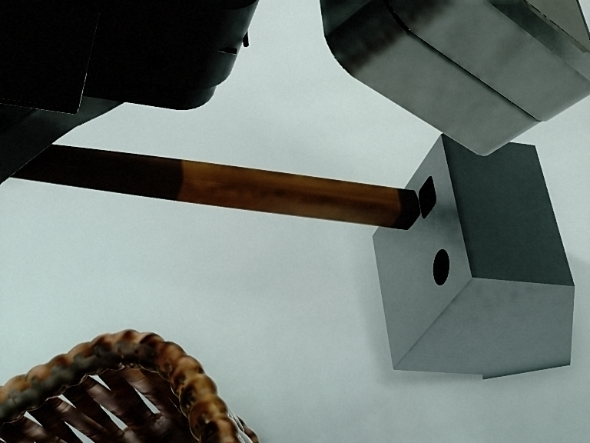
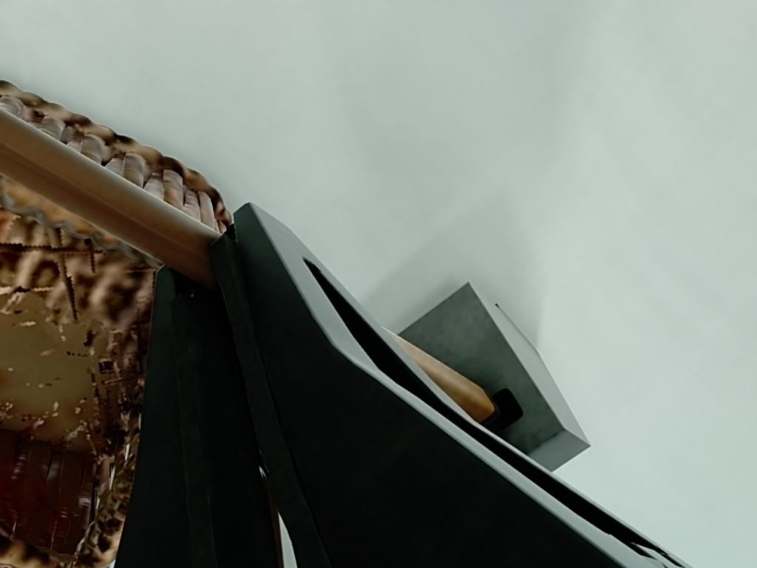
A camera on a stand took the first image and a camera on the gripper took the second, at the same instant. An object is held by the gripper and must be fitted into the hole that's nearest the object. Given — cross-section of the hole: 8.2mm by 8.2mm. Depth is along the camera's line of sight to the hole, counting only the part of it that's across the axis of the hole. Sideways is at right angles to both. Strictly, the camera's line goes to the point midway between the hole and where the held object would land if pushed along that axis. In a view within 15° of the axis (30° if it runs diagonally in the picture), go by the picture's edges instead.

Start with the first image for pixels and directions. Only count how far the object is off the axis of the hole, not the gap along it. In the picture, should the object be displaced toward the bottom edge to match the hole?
No
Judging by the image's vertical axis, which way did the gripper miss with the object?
Down
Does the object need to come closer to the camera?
No.
